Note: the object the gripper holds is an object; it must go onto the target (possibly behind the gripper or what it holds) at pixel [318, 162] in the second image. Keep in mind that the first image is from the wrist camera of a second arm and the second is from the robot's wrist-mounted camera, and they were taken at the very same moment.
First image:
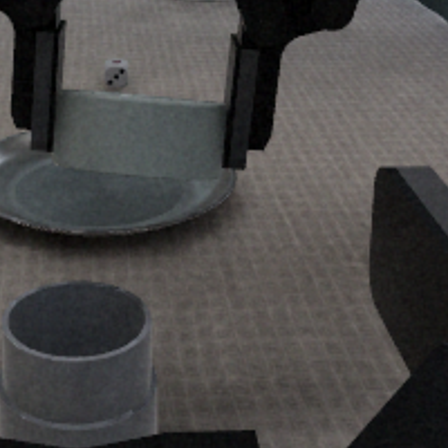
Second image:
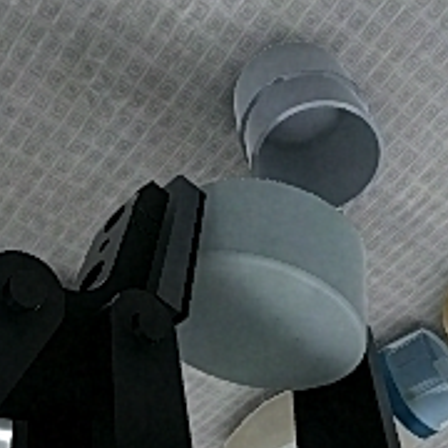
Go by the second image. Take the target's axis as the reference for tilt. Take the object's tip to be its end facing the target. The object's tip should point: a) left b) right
a

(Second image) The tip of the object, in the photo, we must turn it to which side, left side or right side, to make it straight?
left

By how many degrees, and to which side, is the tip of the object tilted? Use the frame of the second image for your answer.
17.7° to the right

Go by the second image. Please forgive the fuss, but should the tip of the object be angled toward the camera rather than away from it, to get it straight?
No

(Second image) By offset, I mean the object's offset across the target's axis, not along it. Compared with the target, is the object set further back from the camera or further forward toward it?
Further forward

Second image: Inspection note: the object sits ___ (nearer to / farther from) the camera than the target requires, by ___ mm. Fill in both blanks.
Nearer to, 6.9 mm

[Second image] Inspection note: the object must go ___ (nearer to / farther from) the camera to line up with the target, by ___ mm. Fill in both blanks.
Farther from, 6.9 mm

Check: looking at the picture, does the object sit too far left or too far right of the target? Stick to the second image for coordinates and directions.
Too far left
